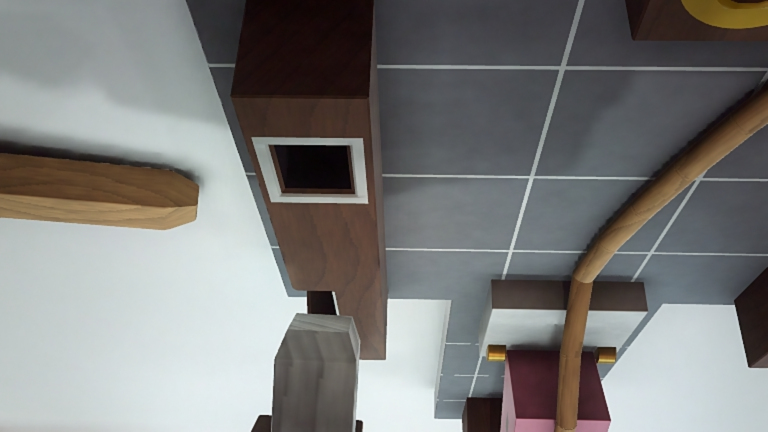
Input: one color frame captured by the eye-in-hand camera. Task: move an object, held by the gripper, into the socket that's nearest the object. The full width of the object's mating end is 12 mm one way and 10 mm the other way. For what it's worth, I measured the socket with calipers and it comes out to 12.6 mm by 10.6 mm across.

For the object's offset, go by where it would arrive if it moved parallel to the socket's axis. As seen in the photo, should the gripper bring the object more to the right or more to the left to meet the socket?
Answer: It should bring it more to the left.

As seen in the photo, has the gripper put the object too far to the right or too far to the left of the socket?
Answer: It has put it too far to the right.

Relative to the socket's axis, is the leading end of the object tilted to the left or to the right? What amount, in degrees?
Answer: 2 degrees left

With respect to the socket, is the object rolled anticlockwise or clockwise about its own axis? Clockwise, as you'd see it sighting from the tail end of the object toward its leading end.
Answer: clockwise

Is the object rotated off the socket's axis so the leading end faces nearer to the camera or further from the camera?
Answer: nearer

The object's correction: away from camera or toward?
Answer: Away from the camera.

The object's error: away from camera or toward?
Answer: Toward the camera.

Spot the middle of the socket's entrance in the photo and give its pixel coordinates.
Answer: (313, 172)

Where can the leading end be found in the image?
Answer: (321, 322)

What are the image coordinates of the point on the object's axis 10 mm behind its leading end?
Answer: (317, 398)

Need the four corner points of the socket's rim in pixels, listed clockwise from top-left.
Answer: (268, 146), (348, 147), (354, 195), (282, 194)

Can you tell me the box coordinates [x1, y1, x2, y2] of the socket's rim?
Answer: [268, 146, 354, 195]

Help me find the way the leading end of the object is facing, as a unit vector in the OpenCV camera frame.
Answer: [0.06, -1.00, -0.08]

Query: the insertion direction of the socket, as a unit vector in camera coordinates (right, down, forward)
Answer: [0.03, -0.87, 0.49]

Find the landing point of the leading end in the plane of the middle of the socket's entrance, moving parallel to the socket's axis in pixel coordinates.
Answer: (333, 156)

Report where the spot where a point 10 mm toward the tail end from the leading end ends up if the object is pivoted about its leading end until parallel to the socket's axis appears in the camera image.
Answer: (315, 400)
